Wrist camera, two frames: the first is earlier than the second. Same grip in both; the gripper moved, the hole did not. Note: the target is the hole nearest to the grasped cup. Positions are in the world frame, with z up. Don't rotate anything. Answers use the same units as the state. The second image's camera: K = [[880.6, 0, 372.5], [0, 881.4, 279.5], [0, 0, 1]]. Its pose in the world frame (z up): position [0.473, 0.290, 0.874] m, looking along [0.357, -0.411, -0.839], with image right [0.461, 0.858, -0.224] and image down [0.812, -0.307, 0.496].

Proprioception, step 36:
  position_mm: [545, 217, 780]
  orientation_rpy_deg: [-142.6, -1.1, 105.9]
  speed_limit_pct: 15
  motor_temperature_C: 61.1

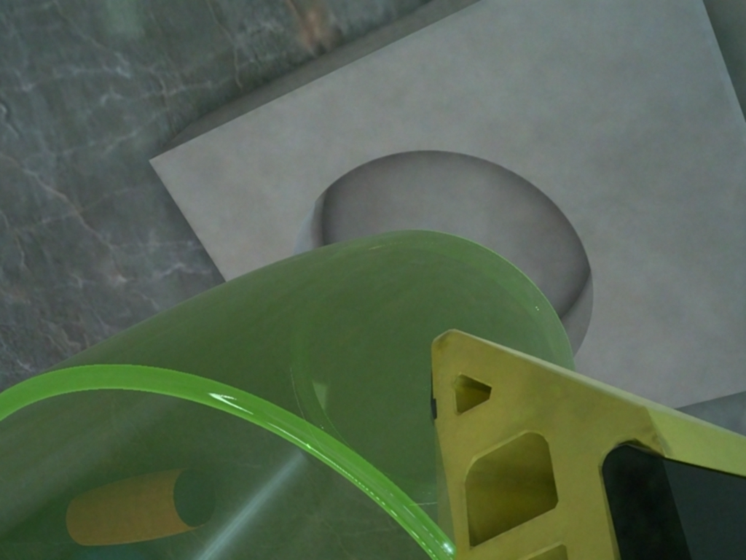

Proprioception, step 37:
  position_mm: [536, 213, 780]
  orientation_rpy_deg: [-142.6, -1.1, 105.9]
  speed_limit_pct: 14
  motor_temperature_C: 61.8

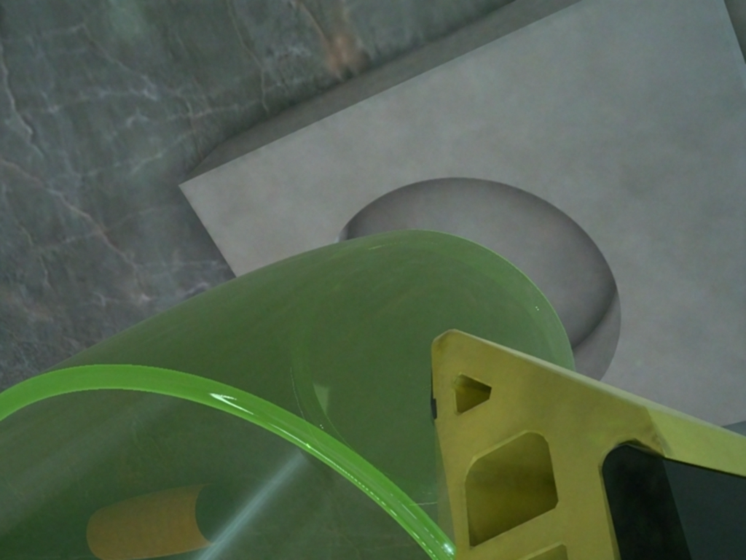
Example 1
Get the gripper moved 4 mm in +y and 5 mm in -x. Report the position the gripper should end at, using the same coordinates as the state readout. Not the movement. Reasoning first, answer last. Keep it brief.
Now at [536, 213, 780]
Move by [-5, 4, 0]
x: 536 - 5 = 531
y: 213 + 4 = 217
z: 780 + 0 = 780
Answer: [531, 217, 780]
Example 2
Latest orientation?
[-142.6, -1.1, 105.9]
